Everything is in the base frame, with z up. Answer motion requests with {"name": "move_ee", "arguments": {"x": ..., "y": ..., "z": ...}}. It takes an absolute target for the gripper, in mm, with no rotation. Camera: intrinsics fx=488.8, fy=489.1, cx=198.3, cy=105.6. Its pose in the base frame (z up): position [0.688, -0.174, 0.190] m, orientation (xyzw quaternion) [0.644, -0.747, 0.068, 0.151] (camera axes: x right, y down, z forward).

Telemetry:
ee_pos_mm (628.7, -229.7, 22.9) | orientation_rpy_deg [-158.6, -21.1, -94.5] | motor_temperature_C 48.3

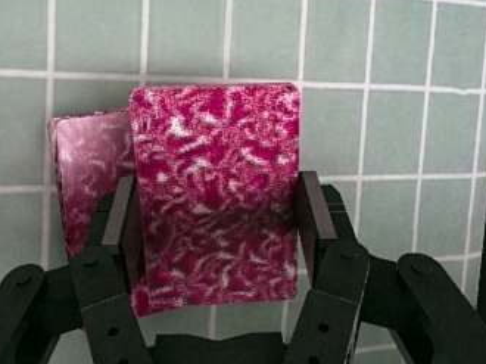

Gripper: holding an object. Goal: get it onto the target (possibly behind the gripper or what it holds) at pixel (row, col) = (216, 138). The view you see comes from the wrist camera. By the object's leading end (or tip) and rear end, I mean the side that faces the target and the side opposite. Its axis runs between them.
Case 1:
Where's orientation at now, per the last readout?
[-158.6, -21.1, -94.5]
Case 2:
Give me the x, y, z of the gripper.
(628.7, -229.7, 22.9)
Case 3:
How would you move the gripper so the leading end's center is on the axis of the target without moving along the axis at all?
{"name": "move_ee", "arguments": {"x": 617.7, "y": -204.1, "z": 22.9}}
